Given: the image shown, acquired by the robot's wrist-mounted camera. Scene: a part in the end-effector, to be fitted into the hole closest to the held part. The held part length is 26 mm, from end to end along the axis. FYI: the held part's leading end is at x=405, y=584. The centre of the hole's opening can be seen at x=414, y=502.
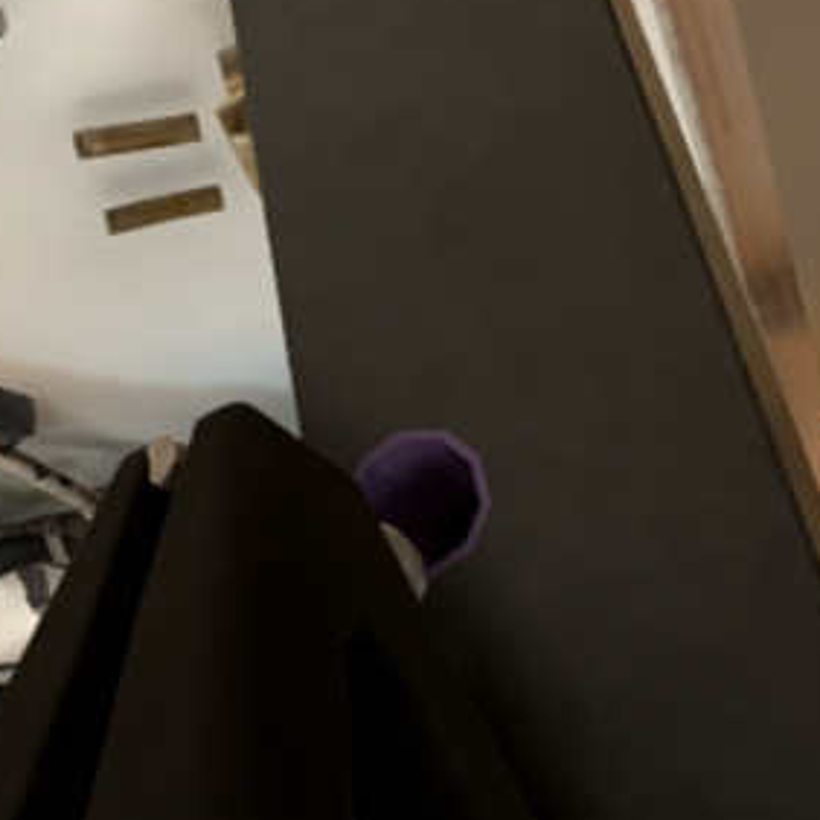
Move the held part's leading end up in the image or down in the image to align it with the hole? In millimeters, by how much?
5.7 mm up

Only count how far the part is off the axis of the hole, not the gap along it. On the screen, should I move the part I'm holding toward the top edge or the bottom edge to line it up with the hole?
top

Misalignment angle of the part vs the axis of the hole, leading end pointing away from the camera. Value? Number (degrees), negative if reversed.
-12

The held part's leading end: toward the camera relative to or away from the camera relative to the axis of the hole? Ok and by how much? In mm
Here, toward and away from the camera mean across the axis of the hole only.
3.9 mm toward

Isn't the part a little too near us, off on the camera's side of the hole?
Yes
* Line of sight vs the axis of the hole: 29 degrees
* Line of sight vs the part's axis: 40 degrees
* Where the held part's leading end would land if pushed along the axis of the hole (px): x=420, y=591
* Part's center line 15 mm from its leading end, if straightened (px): x=308, y=535
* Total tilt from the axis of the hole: 12 degrees
